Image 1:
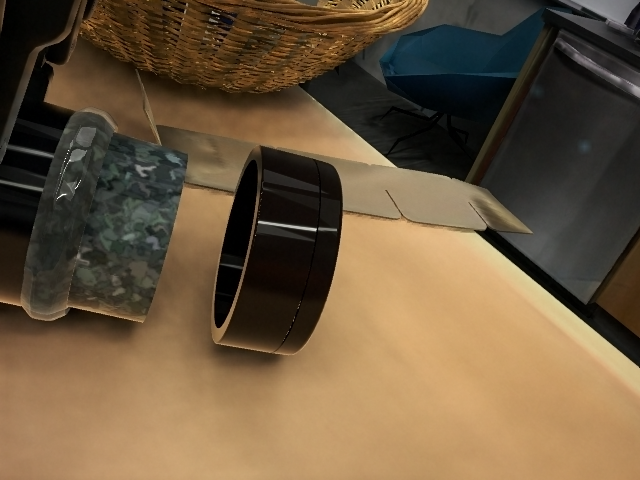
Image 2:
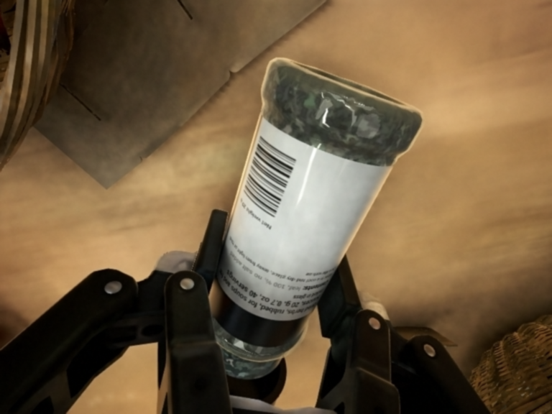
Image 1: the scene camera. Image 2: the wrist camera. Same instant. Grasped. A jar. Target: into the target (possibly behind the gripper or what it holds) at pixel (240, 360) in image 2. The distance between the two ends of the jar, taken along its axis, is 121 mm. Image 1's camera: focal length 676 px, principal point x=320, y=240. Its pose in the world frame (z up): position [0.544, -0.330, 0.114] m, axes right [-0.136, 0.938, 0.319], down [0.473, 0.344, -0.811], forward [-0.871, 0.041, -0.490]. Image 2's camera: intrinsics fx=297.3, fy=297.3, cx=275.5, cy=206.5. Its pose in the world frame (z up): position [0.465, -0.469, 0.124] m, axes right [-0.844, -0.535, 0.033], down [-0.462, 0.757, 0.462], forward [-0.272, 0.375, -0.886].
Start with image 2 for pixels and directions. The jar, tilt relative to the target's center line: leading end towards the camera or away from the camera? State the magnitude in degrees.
away, 2°
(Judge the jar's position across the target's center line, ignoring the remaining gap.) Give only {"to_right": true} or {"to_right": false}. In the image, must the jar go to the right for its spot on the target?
{"to_right": true}
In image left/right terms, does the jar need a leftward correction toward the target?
No
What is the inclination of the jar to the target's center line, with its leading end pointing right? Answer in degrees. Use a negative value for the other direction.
-1
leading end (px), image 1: x=164, y=237
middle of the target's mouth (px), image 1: x=234, y=243
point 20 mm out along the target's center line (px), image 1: x=153, y=226
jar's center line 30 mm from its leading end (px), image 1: x=32, y=203
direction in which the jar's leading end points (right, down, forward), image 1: [0.93, 0.25, 0.28]
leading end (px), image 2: x=243, y=336
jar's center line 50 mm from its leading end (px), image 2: x=275, y=260
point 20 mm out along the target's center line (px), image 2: x=251, y=334
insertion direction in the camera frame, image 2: [-0.30, 0.85, 0.43]
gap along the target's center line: 17 mm
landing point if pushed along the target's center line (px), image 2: x=235, y=358
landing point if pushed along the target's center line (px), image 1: x=234, y=251
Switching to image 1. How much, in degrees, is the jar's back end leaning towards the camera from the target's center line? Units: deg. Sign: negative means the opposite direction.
1
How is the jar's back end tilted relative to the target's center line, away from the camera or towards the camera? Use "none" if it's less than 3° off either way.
none
